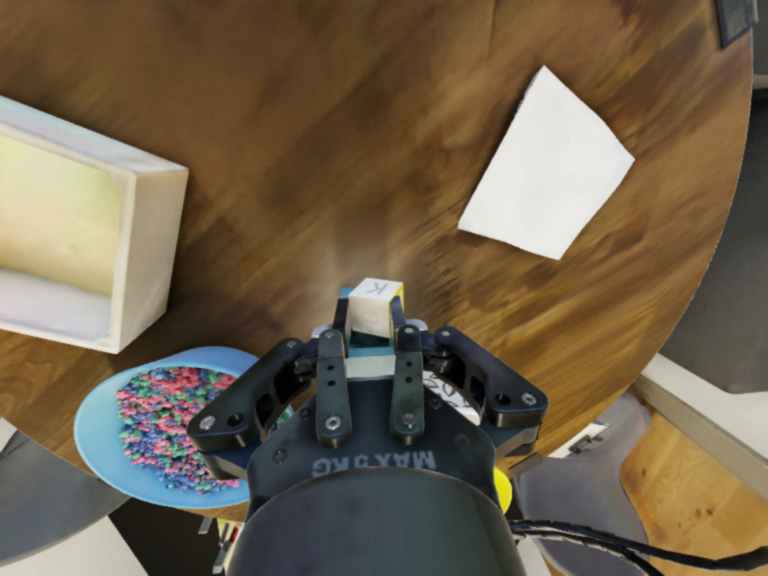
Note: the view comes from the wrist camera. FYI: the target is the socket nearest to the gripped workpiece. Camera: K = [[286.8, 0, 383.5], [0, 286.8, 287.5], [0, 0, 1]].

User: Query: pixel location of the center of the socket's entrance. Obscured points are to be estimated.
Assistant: (371, 335)

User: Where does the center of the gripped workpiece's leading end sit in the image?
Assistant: (378, 323)

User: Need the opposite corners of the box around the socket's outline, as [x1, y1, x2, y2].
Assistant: [349, 323, 396, 348]

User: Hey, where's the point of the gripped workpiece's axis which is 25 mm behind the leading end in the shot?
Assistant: (376, 293)

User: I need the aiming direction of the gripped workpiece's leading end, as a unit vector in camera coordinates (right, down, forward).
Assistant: [0.05, 0.89, 0.46]

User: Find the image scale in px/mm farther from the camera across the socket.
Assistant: 0.8

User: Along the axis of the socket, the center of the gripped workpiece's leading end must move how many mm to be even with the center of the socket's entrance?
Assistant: 3.9 mm

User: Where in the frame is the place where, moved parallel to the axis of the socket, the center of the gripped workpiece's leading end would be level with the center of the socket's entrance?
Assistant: (378, 328)

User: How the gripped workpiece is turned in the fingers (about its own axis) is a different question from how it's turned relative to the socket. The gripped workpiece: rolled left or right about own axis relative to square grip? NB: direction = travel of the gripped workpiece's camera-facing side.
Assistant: Left

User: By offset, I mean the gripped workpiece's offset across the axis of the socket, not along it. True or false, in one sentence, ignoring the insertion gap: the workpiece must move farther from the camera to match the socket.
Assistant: False, it must not move farther from the camera.

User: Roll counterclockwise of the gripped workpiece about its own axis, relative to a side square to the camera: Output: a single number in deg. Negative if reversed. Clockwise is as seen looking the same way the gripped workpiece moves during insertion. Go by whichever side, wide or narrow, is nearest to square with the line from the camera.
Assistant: -25.1

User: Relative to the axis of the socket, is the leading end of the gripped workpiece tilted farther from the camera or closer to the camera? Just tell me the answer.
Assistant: Farther

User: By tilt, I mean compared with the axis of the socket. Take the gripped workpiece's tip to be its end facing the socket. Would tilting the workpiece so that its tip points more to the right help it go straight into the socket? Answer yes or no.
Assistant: no

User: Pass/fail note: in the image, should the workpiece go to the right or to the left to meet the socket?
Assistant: To the left

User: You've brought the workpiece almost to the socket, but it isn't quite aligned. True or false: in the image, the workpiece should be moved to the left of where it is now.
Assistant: True

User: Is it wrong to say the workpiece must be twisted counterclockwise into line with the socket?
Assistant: No

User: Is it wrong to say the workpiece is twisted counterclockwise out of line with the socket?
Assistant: Yes
